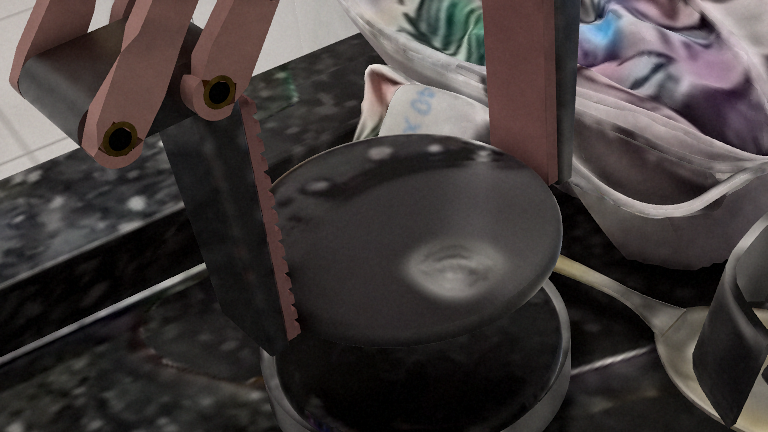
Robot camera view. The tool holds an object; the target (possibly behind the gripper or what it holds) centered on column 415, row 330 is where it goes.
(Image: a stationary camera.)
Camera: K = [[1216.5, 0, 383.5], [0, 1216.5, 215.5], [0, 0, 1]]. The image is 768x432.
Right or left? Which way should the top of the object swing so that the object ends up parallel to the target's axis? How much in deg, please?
Left, 1°
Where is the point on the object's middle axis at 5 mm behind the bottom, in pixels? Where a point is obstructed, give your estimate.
(399, 219)
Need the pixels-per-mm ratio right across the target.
4.1
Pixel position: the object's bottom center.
(401, 237)
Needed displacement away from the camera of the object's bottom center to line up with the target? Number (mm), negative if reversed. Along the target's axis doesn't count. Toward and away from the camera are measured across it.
6.2
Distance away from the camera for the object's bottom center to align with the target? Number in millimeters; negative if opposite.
6.2
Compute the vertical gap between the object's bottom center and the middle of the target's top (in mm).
34.4 mm
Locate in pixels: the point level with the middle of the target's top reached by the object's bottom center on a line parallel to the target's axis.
(415, 348)
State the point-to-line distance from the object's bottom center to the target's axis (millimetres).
6.3 mm
